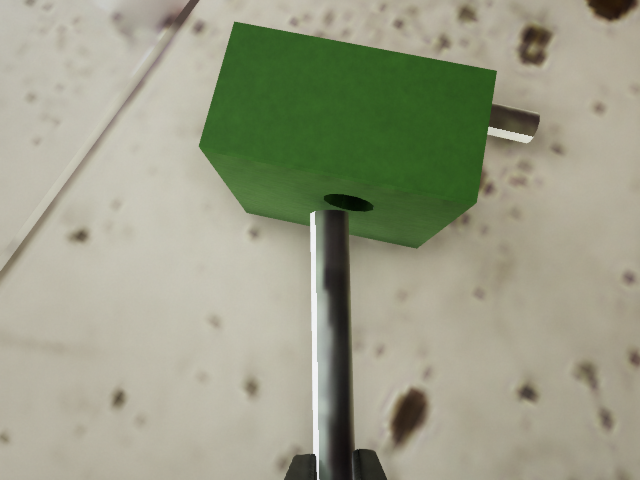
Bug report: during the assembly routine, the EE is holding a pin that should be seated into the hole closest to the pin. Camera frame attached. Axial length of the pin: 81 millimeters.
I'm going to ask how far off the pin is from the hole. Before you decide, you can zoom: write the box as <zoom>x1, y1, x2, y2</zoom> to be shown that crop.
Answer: <zoom>240, 160, 440, 360</zoom>
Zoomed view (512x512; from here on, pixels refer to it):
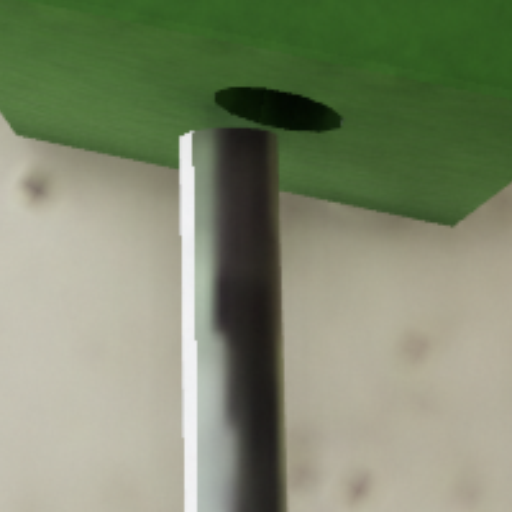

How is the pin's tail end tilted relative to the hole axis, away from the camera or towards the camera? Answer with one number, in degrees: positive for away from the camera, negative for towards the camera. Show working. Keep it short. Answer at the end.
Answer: If it were straight, the pin would be seen about 76° from end-on
It's seen about 77° from end-on
Its tail end leans 77 - 76 = 1° away from the camera, so its leading end points towards the camera
So: 1

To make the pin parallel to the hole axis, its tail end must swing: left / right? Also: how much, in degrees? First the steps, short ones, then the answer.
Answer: Leading end at [228, 138]
30 mm back along its center line: [235, 471]
If it were straight, that would be at [157, 464]
The difference has a component of 77.9 px right
At about 11.41 px/mm, that's 77.9 / 11.41 = 6.8 mm
Its tail end leans asin(6.8 / 30) = 13° that way, so its leading end points left
So: 13 deg left

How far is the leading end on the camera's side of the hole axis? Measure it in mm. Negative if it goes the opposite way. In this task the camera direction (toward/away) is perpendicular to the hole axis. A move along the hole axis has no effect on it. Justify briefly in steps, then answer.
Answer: Leading end at [228, 138], hole at [278, 110]
Gap along the axis ≈ 2.3 mm
Pushed straight in, it lands at [233, 115]
Its miss has a component of 13.9 px away from the camera
Scale that way ≈ 2.99 px/mm
Offset = 13.9 / 2.99 = 4.6 mm
So: -4.6

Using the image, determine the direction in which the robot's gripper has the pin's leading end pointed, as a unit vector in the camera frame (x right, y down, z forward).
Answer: [-0.02, -0.99, 0.17]
